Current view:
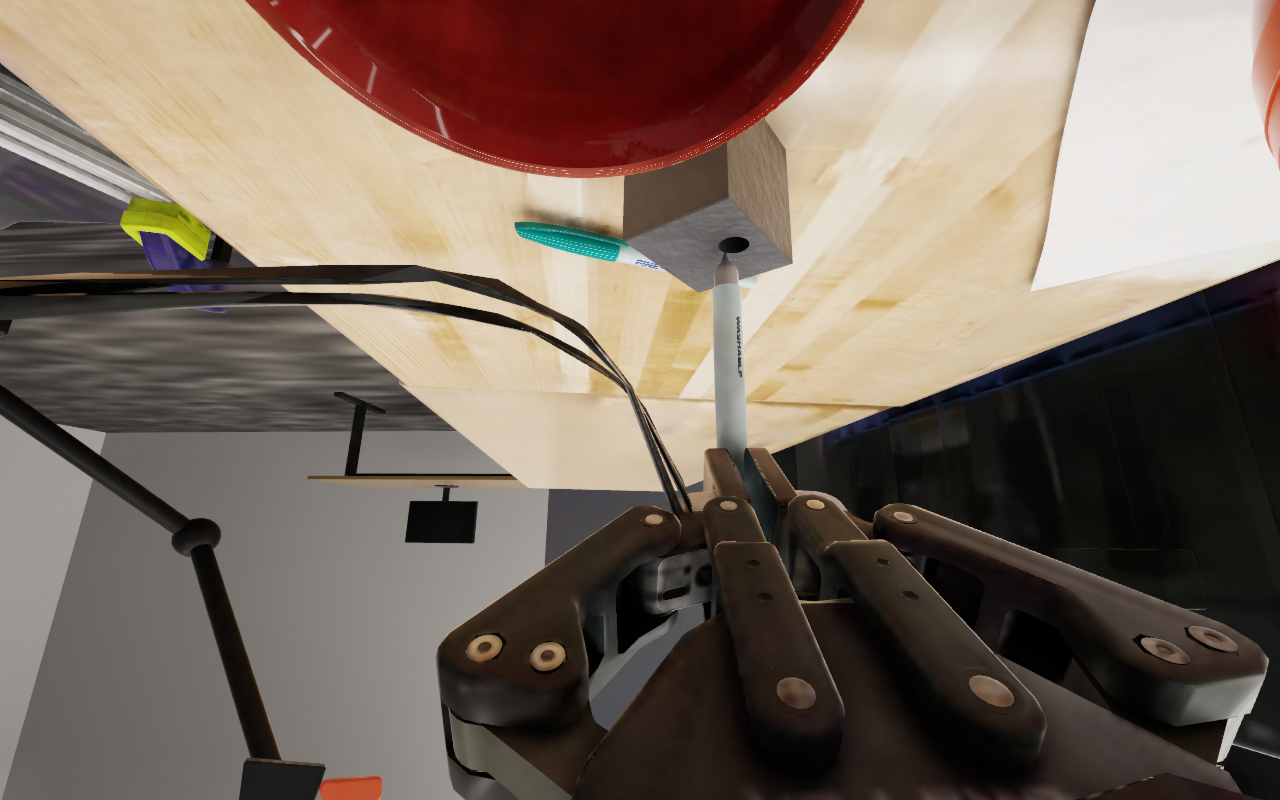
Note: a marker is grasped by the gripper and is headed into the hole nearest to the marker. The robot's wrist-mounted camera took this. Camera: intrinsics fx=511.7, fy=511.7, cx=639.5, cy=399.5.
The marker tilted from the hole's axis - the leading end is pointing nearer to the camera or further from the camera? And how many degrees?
1° nearer

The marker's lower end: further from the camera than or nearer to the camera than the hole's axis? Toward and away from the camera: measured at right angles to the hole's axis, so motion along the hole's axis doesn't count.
Further

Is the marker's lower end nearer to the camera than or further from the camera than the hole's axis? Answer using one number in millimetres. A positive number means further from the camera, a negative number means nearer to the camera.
+2

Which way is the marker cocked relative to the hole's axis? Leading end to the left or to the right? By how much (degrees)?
0°

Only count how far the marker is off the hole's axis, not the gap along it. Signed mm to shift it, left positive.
-3 mm

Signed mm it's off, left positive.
3 mm
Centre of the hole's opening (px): [733, 245]
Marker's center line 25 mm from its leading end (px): [727, 316]
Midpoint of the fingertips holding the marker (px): [733, 475]
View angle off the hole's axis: 59°
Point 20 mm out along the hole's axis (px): [735, 296]
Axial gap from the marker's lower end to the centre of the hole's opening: 2 mm
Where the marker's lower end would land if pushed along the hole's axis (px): [725, 248]
